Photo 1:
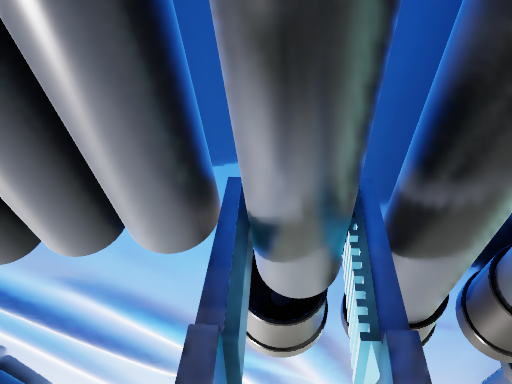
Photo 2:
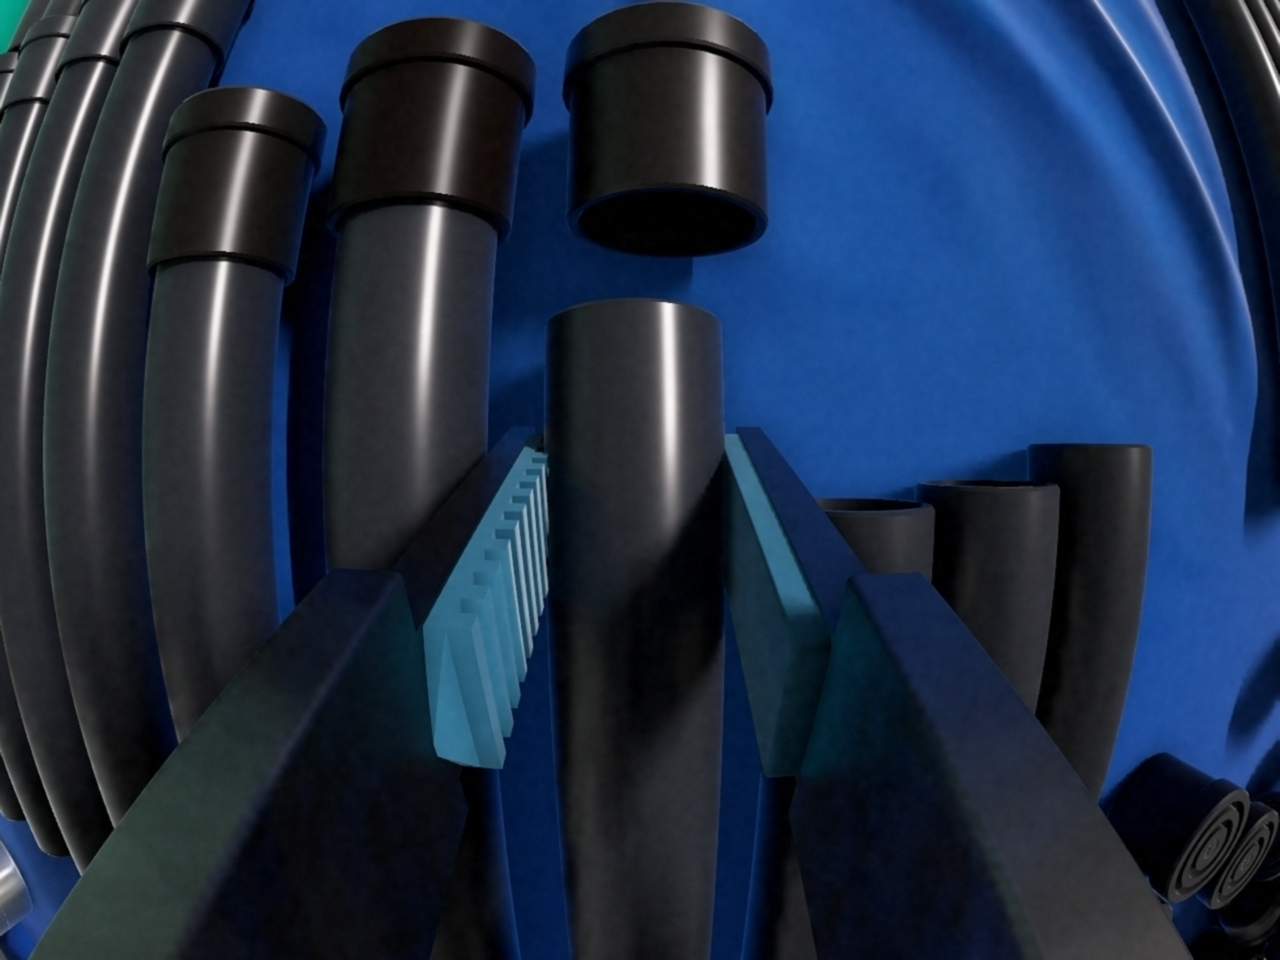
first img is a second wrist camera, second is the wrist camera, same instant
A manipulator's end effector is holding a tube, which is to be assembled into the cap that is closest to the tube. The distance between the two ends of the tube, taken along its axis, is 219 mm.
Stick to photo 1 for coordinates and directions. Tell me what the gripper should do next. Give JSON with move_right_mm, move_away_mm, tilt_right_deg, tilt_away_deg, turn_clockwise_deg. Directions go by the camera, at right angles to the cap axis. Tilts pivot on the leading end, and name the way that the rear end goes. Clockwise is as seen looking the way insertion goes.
{"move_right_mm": -4.5, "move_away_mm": -1.9, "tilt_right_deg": 1, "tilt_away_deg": 4, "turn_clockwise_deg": 0}
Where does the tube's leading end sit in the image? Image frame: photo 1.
[298, 257]
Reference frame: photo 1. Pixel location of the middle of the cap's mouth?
[282, 280]
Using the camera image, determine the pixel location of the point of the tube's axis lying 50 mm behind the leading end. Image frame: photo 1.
[300, 177]
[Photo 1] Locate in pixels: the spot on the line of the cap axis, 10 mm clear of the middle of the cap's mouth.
[282, 268]
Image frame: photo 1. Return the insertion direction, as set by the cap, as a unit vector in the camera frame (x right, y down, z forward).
[0.03, 0.51, 0.86]
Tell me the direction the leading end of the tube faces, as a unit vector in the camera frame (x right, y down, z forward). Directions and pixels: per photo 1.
[0.06, 0.45, 0.89]
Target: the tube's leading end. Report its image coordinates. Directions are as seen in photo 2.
[633, 324]
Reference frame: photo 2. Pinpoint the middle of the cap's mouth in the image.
[667, 227]
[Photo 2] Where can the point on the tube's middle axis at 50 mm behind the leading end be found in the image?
[636, 674]
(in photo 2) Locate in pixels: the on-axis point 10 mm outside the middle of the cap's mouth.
[666, 292]
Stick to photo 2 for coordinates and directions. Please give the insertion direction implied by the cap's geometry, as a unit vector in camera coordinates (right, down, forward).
[0.02, -1.00, -0.06]
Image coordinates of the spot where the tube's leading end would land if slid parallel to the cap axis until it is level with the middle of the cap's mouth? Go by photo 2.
[635, 231]
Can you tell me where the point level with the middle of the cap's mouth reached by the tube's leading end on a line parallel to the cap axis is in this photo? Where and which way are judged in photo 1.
[296, 276]
